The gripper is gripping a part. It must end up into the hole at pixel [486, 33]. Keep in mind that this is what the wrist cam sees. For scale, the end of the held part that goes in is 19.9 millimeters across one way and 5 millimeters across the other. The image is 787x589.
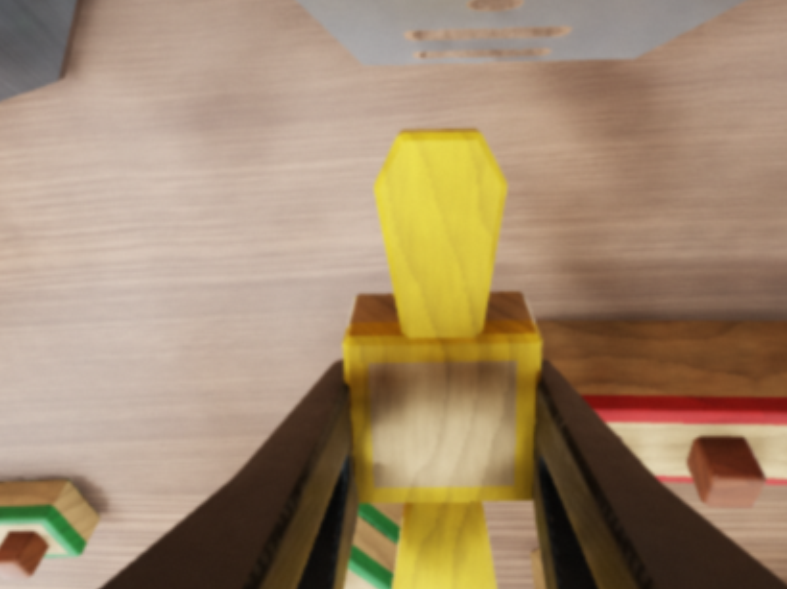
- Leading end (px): (439, 130)
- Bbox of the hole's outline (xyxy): [412, 26, 564, 40]
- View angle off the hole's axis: 77.3 degrees
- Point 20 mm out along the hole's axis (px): (488, 176)
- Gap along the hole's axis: 13.3 mm
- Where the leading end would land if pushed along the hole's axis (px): (438, 41)

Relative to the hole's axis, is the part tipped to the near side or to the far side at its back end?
Far side

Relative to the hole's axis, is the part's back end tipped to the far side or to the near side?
Far side

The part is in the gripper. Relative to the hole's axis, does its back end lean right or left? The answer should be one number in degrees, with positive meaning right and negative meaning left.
-0.8

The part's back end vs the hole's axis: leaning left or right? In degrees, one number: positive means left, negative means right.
0.8

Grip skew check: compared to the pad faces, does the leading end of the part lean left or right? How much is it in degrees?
Left, 0.7 degrees

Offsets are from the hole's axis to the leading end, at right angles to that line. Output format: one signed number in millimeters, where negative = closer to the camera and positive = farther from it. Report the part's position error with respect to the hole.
3.7

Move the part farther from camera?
No
